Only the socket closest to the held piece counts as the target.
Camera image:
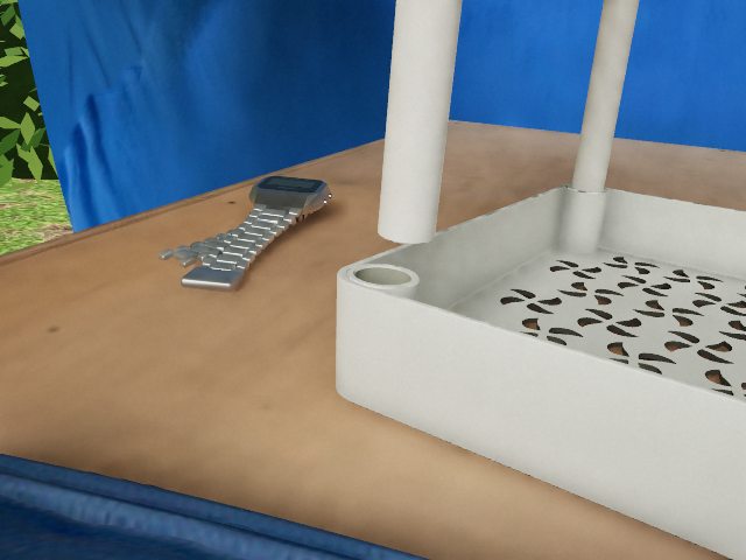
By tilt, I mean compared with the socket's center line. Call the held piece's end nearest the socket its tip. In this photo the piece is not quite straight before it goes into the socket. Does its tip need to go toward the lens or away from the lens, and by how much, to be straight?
Toward the lens, 3.7°
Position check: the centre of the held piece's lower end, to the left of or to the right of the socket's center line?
right
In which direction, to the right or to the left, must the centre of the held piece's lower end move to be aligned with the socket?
left
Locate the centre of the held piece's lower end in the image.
(406, 234)
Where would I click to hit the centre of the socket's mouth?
(383, 274)
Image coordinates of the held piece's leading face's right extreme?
(434, 237)
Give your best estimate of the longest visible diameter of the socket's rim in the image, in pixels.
57
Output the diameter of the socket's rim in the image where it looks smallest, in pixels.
18
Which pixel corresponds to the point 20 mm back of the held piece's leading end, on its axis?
(415, 140)
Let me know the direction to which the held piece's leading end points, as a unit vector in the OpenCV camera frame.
[-0.07, 0.92, 0.39]
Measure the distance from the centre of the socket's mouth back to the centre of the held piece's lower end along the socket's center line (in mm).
9.7
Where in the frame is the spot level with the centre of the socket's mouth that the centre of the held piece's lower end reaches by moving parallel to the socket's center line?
(402, 277)
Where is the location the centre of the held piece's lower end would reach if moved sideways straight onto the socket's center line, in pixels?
(386, 232)
